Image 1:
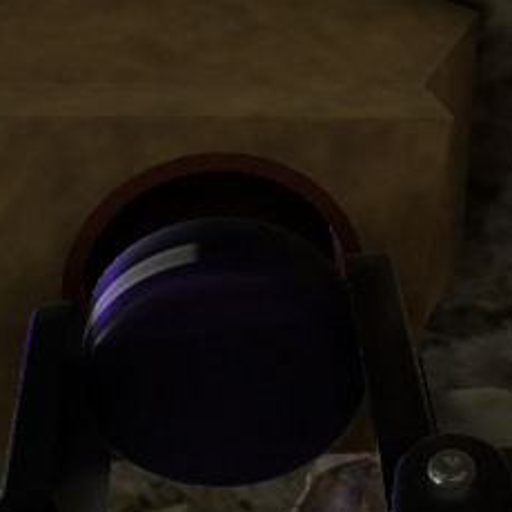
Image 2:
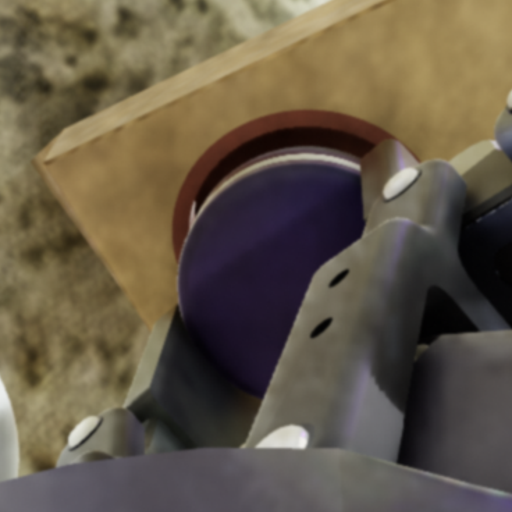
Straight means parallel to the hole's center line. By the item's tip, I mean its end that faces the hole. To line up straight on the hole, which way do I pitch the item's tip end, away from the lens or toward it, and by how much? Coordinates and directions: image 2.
Toward the lens, 10°

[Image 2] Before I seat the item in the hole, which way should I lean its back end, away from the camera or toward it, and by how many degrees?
Away from the camera, by 10 degrees.
